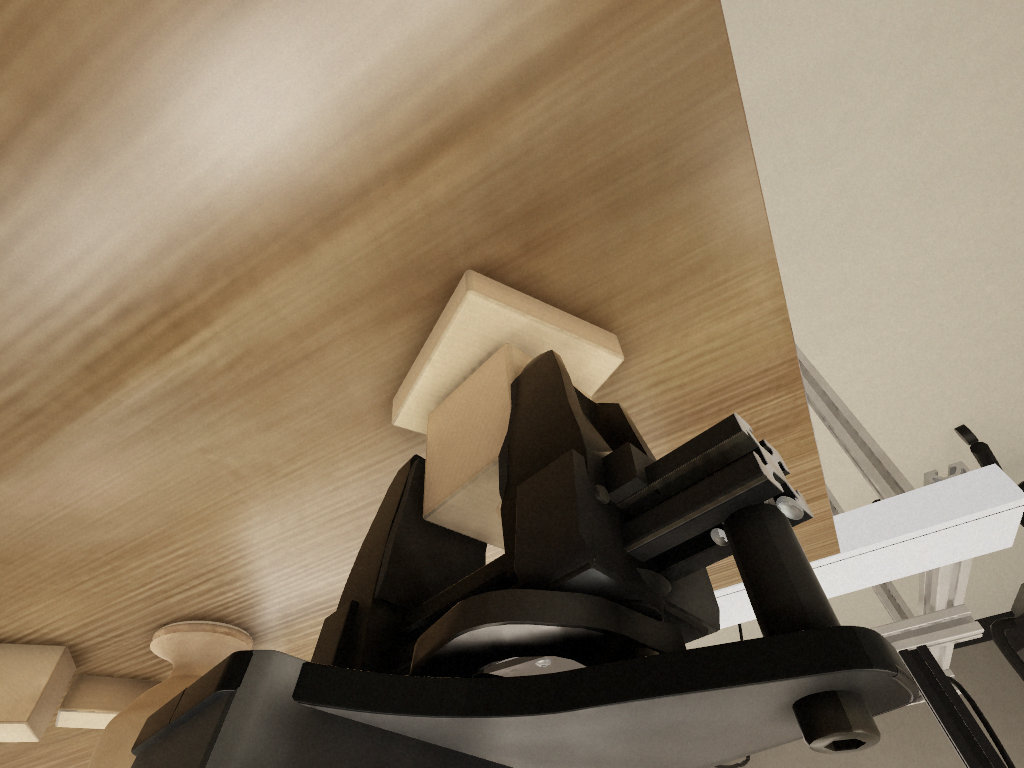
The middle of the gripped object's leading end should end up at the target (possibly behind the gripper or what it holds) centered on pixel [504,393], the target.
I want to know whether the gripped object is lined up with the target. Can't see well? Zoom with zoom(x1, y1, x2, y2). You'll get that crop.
zoom(330, 160, 730, 560)
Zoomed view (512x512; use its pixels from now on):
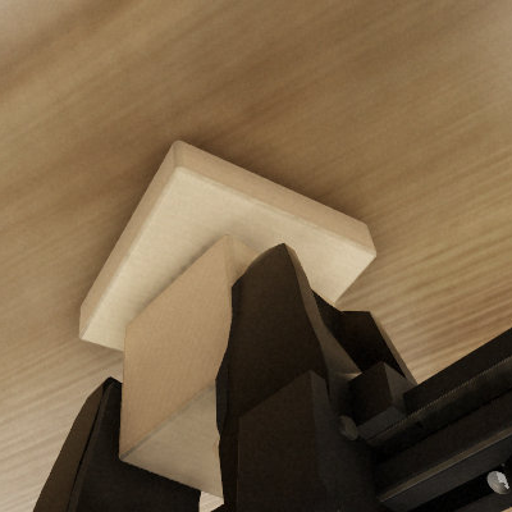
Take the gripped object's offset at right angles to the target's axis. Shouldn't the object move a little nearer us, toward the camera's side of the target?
Yes
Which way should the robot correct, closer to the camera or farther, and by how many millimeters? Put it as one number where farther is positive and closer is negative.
-1.9 mm
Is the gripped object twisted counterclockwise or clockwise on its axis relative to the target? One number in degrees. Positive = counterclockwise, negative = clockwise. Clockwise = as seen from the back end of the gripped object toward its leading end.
-12
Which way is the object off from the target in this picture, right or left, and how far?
Right, 1.0 mm
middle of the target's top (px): x=223, y=298
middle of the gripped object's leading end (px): x=230, y=315
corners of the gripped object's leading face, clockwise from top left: x=122, y=328, x=226, y=230, x=337, y=303, x=233, y=383
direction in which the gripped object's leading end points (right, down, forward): [-0.09, -0.68, 0.73]
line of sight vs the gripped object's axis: 46 degrees
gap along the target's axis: 3.1 mm
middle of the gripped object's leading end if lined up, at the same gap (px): x=224, y=309
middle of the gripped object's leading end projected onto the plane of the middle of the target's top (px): x=228, y=304
